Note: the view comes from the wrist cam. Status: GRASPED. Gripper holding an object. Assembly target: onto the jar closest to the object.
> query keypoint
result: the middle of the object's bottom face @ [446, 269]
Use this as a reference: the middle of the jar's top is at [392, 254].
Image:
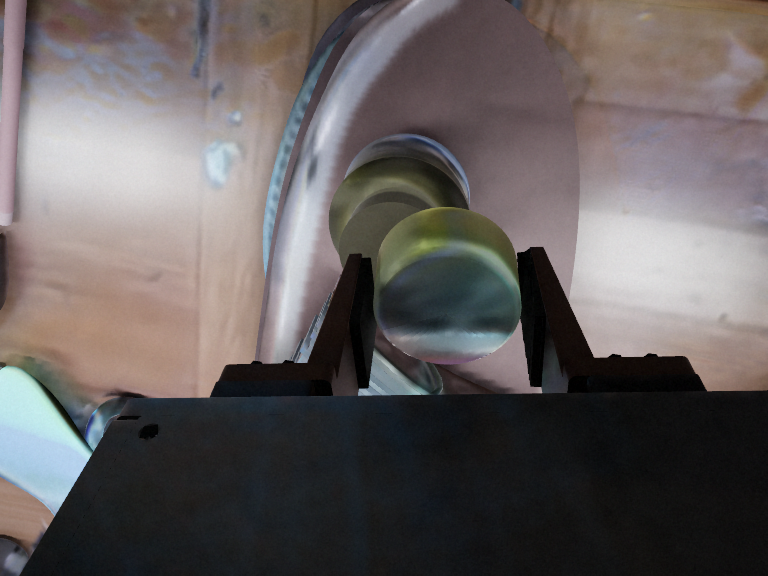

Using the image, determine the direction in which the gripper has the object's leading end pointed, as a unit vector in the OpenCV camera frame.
[0.07, -0.62, 0.78]
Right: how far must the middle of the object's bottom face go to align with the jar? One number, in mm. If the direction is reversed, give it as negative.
-18.8
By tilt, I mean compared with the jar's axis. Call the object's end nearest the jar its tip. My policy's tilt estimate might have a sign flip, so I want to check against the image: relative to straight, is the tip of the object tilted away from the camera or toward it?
The tip is tilted toward the camera.
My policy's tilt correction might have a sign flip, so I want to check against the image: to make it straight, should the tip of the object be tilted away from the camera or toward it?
The tip should be tilted away from the camera.
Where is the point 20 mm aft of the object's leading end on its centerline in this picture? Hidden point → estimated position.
[447, 307]
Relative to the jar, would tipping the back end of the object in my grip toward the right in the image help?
No
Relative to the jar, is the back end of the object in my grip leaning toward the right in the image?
Yes
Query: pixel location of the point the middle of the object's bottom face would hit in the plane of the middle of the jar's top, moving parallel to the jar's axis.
[446, 258]
